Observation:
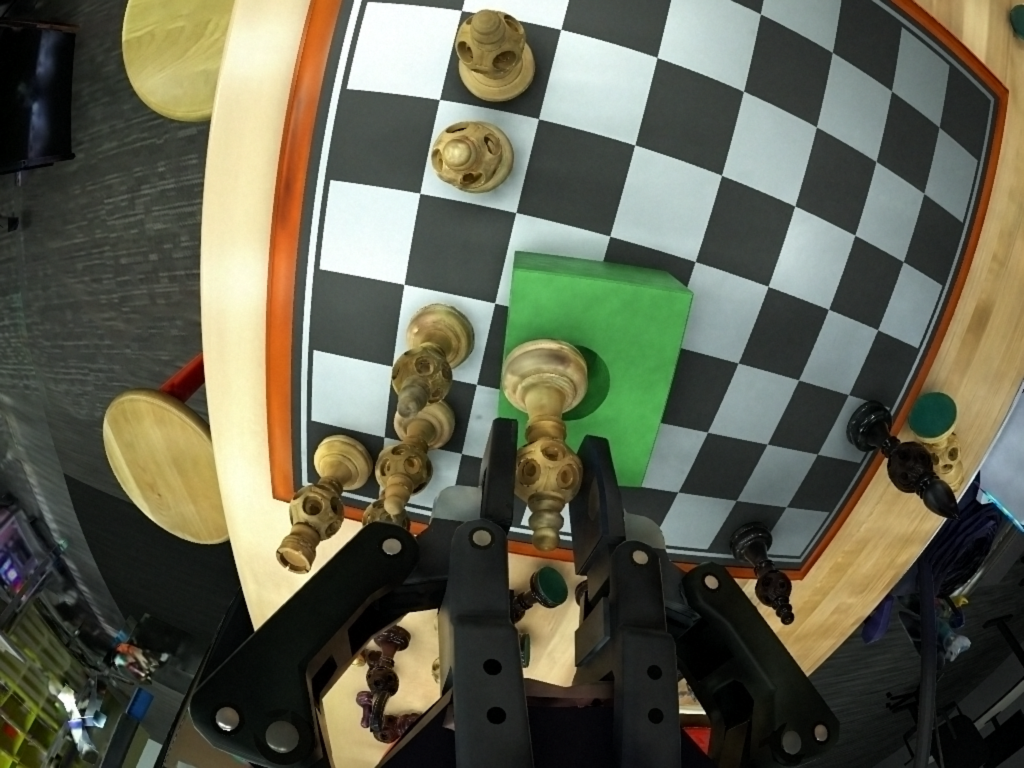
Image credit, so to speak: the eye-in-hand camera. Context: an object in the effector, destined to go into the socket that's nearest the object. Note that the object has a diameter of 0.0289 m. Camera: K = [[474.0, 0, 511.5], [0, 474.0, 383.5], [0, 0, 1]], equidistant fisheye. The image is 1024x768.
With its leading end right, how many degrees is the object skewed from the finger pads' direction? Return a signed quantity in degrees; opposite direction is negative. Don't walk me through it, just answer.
-1

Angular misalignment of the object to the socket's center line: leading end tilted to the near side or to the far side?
near side

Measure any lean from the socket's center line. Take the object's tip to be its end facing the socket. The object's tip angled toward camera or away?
toward

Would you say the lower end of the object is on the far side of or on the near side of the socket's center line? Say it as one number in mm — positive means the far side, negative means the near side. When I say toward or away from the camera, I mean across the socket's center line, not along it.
-12

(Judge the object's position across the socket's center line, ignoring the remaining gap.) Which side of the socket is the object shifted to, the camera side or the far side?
The camera side, 12 mm.

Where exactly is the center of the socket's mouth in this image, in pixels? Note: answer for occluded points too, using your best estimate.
x=568, y=384

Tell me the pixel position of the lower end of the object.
x=545, y=368

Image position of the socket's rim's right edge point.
x=610, y=377

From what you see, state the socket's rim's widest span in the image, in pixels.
85

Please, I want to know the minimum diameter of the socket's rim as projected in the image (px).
76

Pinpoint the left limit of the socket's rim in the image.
x=525, y=390

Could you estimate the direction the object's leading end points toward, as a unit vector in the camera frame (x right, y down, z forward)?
[0.03, -0.71, 0.70]

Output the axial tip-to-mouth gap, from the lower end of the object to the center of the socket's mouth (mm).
9

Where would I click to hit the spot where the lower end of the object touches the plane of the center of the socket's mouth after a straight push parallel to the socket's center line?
x=544, y=358

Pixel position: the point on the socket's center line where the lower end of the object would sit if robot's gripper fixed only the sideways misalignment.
x=570, y=395

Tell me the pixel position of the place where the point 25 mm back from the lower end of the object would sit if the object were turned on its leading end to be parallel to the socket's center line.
x=548, y=402
